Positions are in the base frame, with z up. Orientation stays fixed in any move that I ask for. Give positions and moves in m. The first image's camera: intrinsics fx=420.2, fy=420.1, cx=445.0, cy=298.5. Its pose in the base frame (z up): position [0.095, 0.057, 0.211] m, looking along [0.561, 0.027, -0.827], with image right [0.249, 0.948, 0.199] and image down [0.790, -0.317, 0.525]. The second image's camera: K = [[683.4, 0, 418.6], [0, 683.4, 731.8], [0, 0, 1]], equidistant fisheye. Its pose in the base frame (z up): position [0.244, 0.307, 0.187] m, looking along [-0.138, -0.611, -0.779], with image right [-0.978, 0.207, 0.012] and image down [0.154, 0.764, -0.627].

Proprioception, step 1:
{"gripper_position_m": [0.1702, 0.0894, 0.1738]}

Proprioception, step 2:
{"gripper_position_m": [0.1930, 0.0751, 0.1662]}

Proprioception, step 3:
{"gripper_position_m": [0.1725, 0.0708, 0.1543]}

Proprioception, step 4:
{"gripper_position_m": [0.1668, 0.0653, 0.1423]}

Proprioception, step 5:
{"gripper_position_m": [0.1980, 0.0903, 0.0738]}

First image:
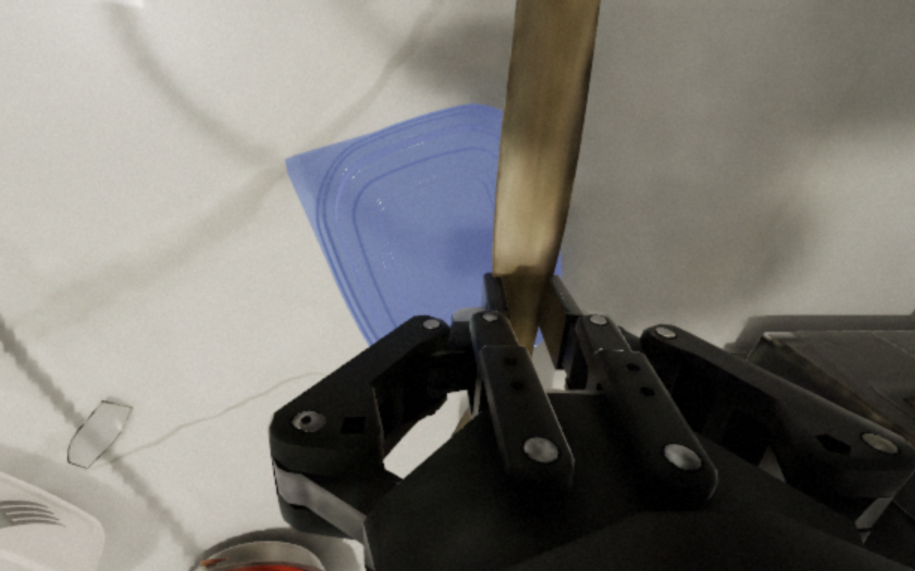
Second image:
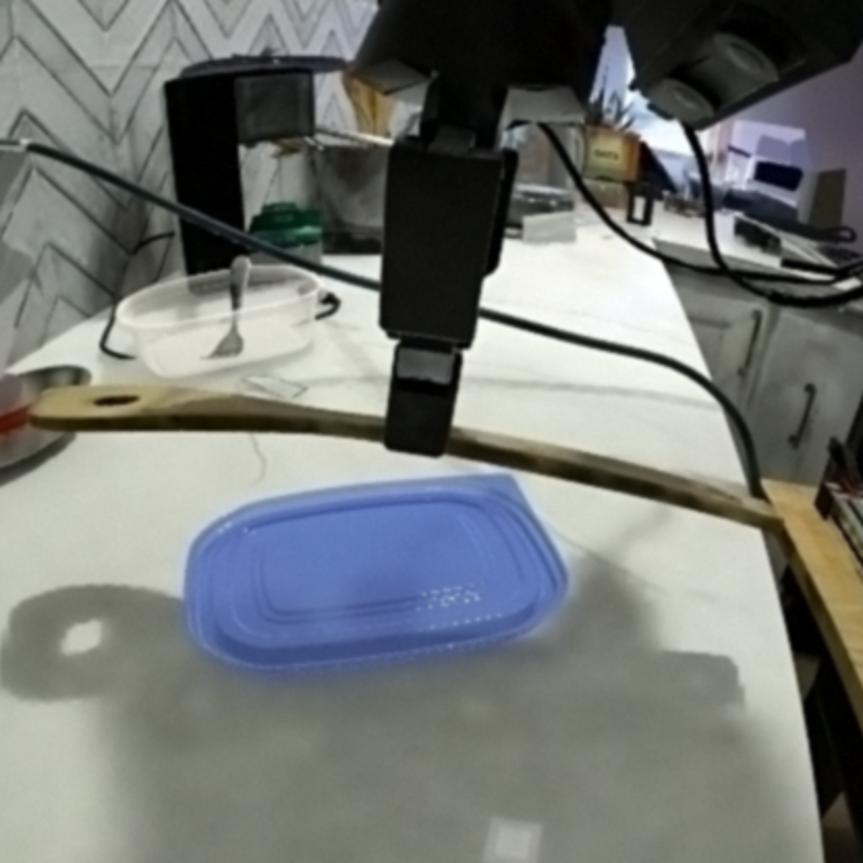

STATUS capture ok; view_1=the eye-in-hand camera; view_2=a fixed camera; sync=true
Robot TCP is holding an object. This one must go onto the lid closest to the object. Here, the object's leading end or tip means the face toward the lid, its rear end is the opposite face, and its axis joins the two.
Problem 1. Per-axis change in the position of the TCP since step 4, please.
[0.0312, 0.0250, -0.0685]
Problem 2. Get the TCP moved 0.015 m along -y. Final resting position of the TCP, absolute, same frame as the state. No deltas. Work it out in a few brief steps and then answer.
Now at [0.1980, 0.0903, 0.0738]
Move by [0.0000, -0.0150, 0.0000]
x: 0.1980 + 0.0000 = 0.1980
y: 0.0903 - 0.0150 = 0.0753
z: 0.0738 + 0.0000 = 0.0738
Final answer: [0.1980, 0.0753, 0.0738]
